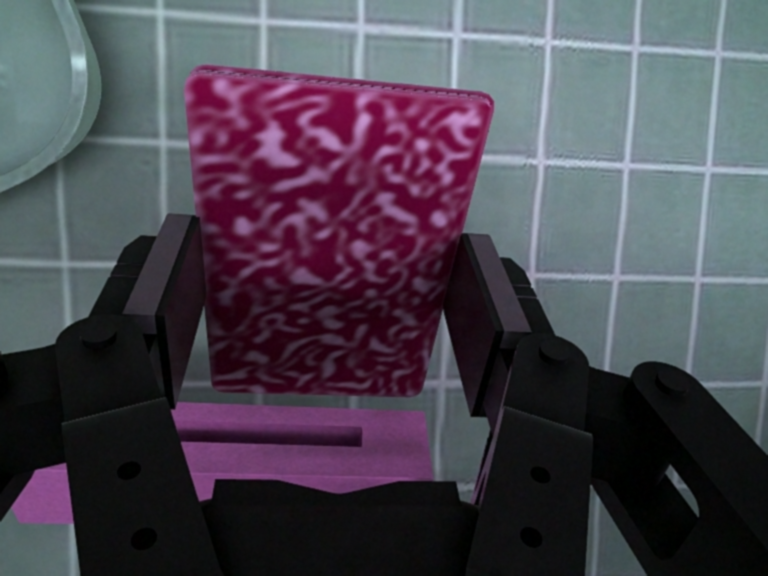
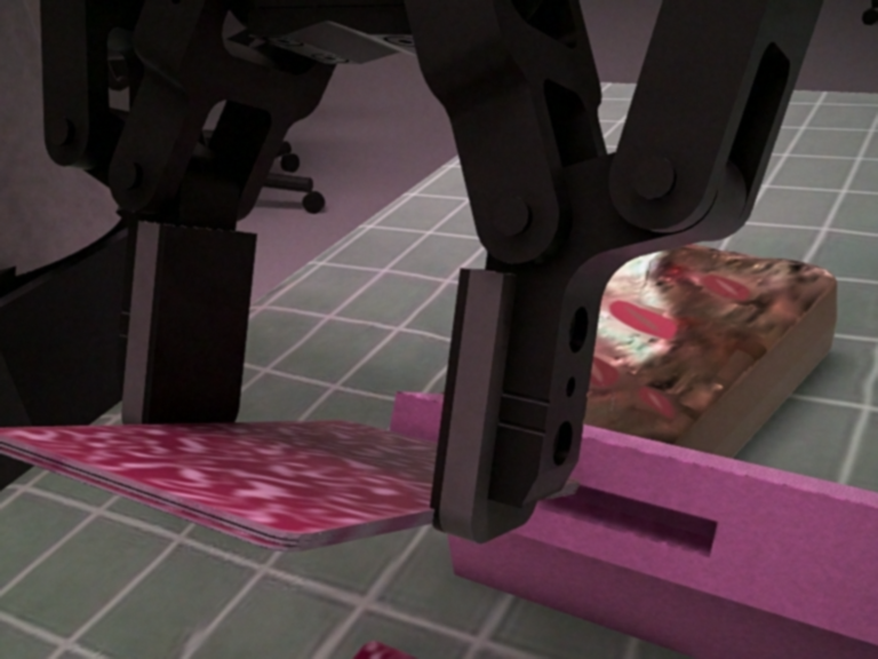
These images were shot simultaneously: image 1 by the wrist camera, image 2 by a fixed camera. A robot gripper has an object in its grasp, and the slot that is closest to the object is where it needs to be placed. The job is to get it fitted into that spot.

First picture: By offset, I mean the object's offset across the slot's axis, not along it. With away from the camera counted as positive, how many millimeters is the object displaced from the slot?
-8.6 mm
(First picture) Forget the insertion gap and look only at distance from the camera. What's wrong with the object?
Too close to the camera.
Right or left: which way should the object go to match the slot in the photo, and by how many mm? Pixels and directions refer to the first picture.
Left, 15.2 mm
